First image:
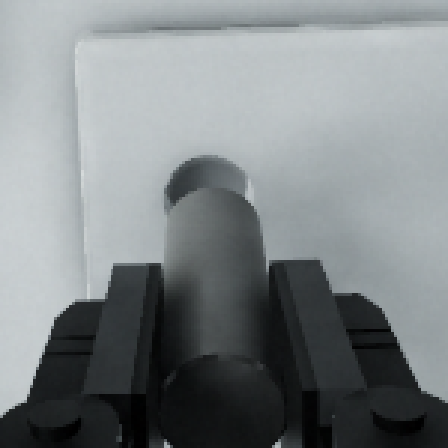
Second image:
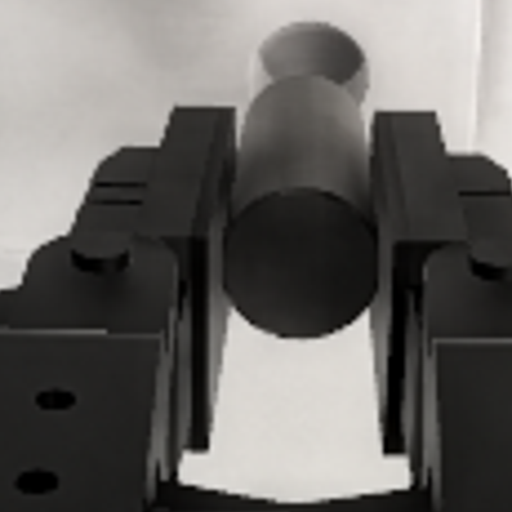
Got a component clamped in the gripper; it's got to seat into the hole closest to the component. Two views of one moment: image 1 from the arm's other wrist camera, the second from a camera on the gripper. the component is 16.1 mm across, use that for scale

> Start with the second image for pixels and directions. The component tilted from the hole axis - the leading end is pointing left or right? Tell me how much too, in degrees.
left, 1°
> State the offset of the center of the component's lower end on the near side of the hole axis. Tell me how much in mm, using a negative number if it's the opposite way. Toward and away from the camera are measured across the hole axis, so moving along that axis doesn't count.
0.1
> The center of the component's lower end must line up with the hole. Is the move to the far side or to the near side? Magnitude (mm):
far side, 0.1 mm
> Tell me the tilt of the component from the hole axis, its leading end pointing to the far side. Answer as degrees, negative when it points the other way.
10
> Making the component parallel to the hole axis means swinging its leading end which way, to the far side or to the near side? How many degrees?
near side, 10°
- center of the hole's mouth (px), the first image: (208, 199)
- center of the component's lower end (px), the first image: (213, 229)
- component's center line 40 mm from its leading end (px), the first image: (220, 368)
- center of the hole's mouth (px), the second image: (308, 77)
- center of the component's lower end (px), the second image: (303, 133)
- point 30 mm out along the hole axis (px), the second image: (300, 171)
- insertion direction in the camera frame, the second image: [0.07, -0.26, 0.96]
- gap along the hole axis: 19.3 mm
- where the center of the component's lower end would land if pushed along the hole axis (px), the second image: (308, 76)
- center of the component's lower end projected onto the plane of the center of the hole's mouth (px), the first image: (208, 200)
